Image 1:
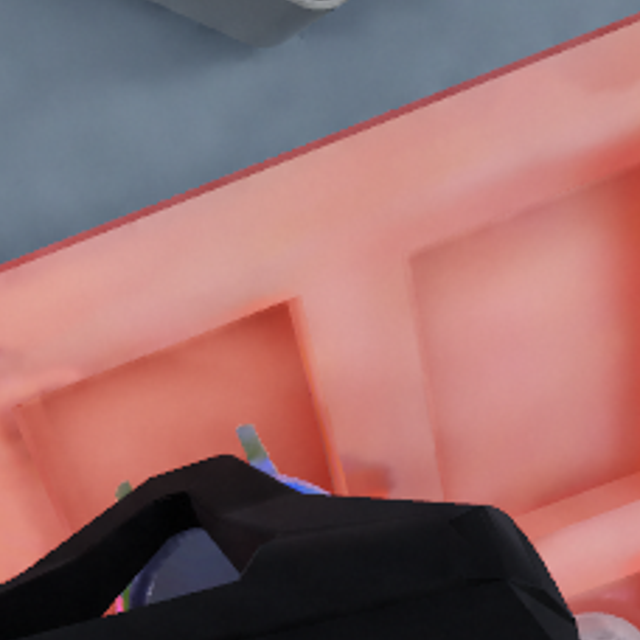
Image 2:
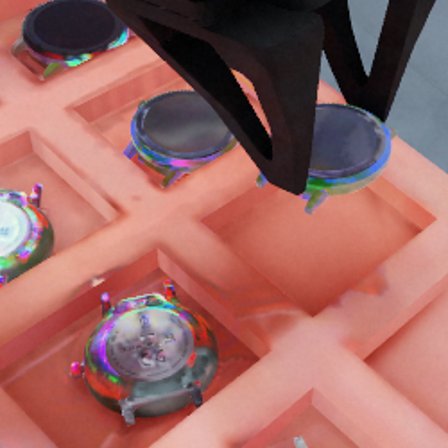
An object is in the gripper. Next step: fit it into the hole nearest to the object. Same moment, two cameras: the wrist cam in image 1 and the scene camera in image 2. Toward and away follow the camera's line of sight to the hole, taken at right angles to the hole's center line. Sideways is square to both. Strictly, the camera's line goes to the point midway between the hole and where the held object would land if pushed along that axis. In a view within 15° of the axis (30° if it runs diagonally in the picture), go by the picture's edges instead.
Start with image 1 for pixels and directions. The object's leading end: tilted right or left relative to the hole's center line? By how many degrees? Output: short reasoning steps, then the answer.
Leading end at (243,577)
10 mm back along its center line: (250,607)
If it were straight, that would be at (257,604)
The difference has a component of 7.8 px left
At about 6.3 px/mm, that's 7.8 / 6.3 = 1.2 mm
Its rear end leans asin(1.2 / 10) = 7° that way, so its leading end points right
Answer: Right, 7 deg
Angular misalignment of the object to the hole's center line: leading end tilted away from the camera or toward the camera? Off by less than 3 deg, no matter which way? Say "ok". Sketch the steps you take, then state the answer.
Leading end at (243,577)
10 mm back along its center line: (250,607)
If it were straight, that would be at (257,604)
The difference has a component of 0.4 px away from the camera
At about 5.39 px/mm, that's 0.4 / 5.39 = 0.1 mm
Its rear end leans asin(0.1 / 10) = 1° that way, so its leading end points toward the camera
Answer: ok
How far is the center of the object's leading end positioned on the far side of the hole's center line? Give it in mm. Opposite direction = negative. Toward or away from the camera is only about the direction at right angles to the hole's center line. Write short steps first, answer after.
Image 1: leading end at (243,577), hole at (206,512)
Image 2: leading end at (329,162), hole at (322,219)
Let g be the gap along the axis, d the offset away from image 1's camera, and s the offset to the right in image 1
s ≈ 0.7 mm
In image 1 it looks 12.8 mm out along the axis: 0.39 g + 0.92 d = 12.8
In image 2 it looks 20.1 mm out along the axis: 0.65 g - 0.64 d - 0.41 s = 20.1
Solving: g = 31.8 mm, d = 0.4 mm
Answer: +0.4
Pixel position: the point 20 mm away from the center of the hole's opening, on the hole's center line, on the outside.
(225,550)
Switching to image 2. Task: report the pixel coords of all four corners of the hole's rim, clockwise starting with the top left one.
(198,220), (331,136), (438,219), (312,319)
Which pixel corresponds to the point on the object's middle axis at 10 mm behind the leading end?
(328,140)
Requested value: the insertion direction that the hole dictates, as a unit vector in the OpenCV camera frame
[-0.18, 0.63, 0.75]
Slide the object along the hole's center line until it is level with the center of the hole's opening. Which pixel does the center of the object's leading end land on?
(323,221)
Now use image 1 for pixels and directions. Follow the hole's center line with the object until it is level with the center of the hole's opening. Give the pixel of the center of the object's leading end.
(210,512)
